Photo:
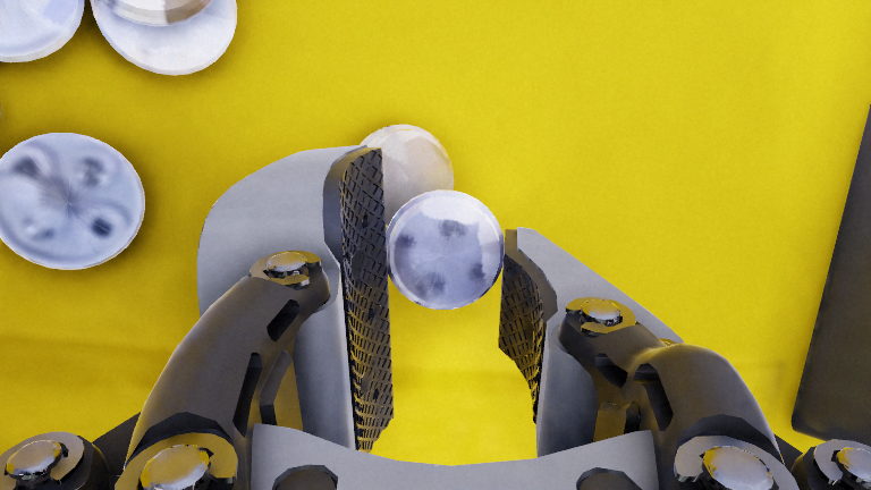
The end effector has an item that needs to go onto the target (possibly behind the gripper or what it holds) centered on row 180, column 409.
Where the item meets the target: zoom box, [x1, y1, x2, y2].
[200, 60, 580, 440]
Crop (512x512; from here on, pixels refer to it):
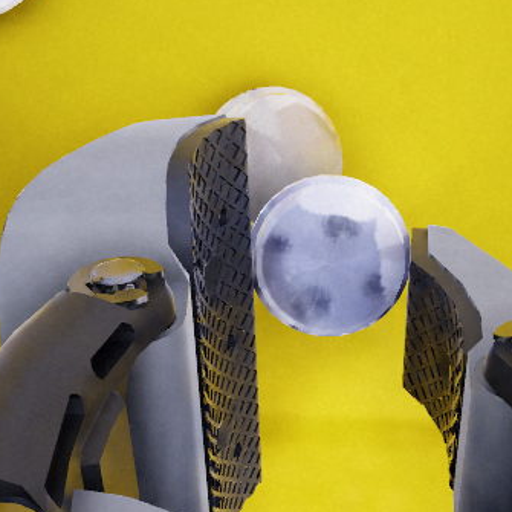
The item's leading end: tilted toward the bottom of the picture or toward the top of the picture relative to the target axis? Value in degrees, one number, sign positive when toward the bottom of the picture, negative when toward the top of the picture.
-10
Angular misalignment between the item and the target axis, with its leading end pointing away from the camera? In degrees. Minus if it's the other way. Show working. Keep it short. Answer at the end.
Leading end at (329, 254)
10 mm back along its center line: (331, 269)
If it were straight, that would be at (356, 263)
The difference has a component of 20.4 px nearer to the camera
At about 5.98 px/mm, that's 20.4 / 5.98 = 3.4 mm
Its rear end leans asin(3.4 / 10) = 20° that way, so its leading end points further from the camera
=> 20
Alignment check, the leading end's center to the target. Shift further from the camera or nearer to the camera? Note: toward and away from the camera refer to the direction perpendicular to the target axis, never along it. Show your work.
Leading end at (329, 254), target at (282, 162)
Gap along the axis ≈ 13.1 mm
Pushed straight on, it lands at (298, 244)
Its miss has a component of 32.7 px further from the camera
Scale that way ≈ 5.35 px/mm
Offset = 32.7 / 5.35 = 6.1 mm
=> Nearer
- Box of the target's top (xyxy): [217, 93, 343, 229]
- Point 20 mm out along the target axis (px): (330, 166)
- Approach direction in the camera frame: [-0.40, -0.13, 0.91]
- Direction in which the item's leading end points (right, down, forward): [-0.02, -0.23, 0.97]
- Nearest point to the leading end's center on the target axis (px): (312, 165)
